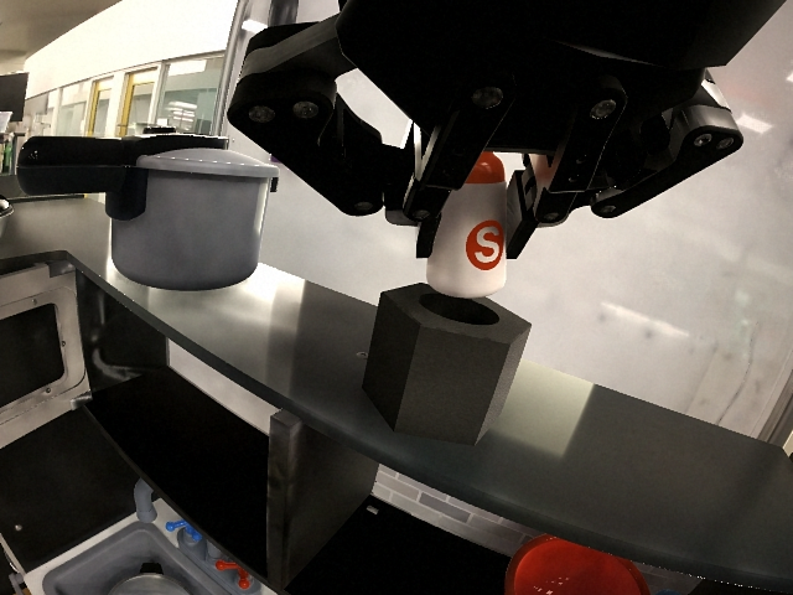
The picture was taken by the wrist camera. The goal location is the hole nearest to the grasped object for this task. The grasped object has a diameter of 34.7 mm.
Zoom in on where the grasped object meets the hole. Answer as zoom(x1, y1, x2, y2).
zoom(360, 170, 580, 390)
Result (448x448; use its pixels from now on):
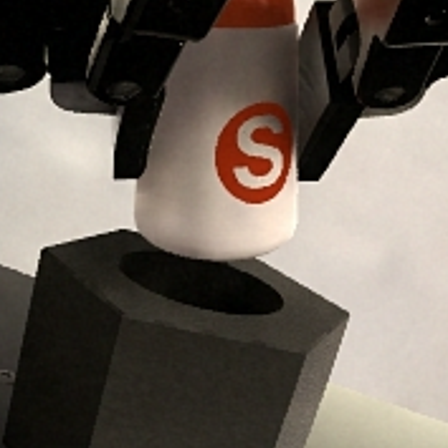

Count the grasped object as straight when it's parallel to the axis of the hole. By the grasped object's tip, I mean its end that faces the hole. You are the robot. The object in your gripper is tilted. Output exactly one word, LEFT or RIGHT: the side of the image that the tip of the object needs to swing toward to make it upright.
LEFT

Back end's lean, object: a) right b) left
b

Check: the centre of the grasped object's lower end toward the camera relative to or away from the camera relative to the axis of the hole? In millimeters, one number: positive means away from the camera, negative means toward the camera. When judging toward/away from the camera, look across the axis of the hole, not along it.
6

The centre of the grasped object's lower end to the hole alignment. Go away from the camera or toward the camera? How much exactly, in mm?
6 mm toward

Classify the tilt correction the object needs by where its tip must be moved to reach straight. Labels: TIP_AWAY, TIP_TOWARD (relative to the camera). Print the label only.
TIP_TOWARD

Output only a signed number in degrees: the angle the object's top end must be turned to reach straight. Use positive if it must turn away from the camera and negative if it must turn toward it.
11

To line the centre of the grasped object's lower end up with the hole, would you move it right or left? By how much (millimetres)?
0 mm

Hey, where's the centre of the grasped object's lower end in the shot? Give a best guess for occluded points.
(214, 231)

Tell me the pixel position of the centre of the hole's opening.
(201, 280)

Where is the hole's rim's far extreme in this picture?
(207, 259)

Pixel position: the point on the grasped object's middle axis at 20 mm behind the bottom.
(218, 142)

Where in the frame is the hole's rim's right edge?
(283, 302)

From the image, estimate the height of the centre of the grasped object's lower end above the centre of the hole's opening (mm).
10

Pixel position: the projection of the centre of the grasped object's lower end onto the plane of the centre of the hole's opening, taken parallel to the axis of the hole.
(203, 273)

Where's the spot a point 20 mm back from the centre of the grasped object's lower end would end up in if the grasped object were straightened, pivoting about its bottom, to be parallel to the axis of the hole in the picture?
(237, 141)
